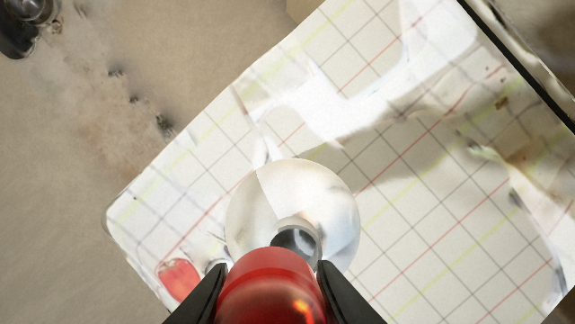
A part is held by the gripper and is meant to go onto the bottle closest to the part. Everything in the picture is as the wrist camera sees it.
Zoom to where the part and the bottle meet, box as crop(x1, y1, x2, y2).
crop(190, 164, 350, 324)
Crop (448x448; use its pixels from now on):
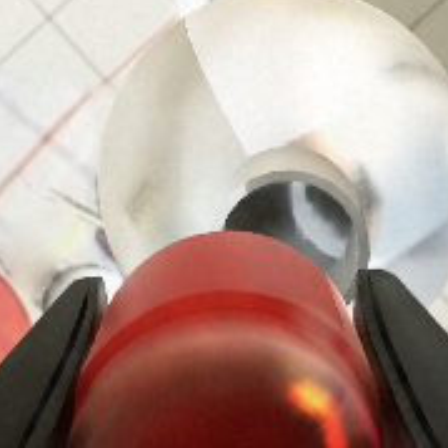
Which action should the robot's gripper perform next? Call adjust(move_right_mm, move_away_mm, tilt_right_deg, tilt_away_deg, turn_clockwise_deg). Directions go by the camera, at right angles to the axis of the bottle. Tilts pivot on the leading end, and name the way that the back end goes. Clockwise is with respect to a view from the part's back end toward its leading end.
adjust(6.5, -4.0, -3, 3, 0)
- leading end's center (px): [227, 356]
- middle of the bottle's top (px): [288, 250]
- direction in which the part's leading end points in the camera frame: [-0.05, 0.02, 1.00]
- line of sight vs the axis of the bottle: 18 degrees
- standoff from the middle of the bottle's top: 24.8 mm
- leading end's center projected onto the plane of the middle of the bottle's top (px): [239, 276]
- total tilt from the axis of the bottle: 4 degrees
